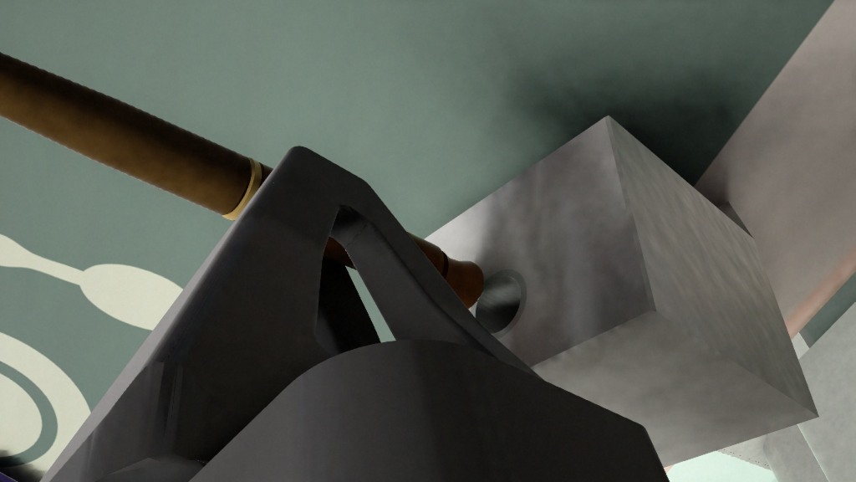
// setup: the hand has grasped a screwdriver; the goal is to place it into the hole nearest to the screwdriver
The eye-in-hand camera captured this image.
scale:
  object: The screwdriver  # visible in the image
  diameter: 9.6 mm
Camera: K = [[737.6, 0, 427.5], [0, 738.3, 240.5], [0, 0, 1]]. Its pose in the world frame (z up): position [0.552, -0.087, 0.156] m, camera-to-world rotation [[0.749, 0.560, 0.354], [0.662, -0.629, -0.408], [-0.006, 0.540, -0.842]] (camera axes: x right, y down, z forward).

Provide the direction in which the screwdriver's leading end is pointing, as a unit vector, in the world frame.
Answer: [0.95, 0.02, -0.32]
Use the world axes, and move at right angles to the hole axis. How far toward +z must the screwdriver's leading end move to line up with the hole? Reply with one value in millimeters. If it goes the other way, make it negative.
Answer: 4.3
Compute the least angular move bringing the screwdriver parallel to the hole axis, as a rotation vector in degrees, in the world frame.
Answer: [0, -5, -1]
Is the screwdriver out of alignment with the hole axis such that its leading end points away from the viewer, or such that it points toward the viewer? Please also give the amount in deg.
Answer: away, 4°
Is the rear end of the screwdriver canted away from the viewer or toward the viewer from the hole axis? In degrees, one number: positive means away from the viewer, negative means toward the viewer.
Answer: -4
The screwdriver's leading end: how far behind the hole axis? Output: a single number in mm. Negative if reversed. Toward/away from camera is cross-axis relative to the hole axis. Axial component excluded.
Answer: 5.2
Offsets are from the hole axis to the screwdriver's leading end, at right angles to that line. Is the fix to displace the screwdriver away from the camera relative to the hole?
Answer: No
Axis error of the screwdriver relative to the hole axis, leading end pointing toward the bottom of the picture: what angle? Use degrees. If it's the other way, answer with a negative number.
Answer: -4
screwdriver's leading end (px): (466, 287)
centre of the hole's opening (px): (497, 304)
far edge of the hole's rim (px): (480, 295)
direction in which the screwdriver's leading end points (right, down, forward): [0.72, 0.34, 0.60]
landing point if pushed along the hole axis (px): (481, 296)
